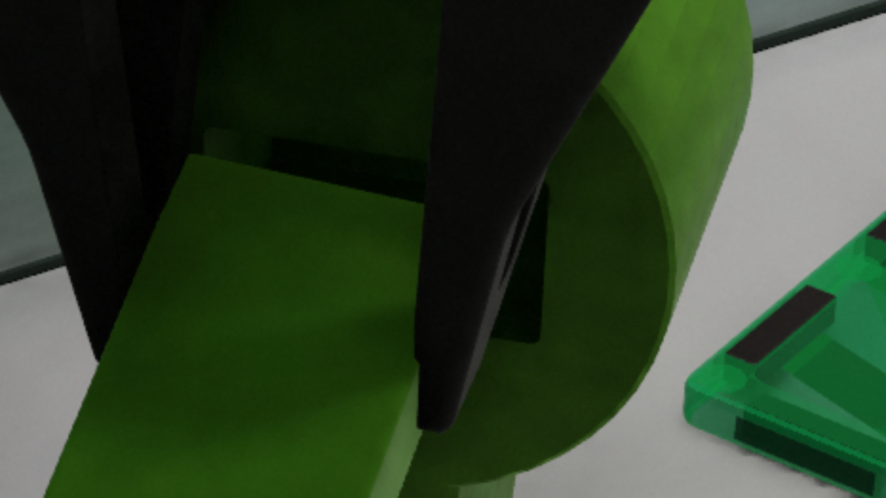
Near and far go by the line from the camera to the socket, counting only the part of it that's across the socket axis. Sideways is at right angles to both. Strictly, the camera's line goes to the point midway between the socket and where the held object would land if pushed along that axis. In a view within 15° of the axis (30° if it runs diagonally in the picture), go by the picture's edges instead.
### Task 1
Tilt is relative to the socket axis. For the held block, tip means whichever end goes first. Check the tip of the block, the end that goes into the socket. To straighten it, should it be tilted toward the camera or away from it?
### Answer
Away from it
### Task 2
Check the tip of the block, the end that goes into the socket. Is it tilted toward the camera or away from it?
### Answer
Toward the camera
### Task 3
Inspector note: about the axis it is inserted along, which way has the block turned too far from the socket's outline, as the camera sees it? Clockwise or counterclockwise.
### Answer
clockwise
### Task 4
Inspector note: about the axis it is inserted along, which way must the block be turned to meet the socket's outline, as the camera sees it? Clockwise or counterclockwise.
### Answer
counterclockwise
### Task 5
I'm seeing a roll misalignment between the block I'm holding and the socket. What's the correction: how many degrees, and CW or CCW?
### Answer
3° CCW
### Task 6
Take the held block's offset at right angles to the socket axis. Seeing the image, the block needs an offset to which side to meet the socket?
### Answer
The right
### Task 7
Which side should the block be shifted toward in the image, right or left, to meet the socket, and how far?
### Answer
Right, 4 mm
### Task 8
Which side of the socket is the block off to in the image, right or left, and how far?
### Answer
Left, 4 mm
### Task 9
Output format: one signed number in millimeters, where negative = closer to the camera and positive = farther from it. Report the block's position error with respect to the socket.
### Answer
-3
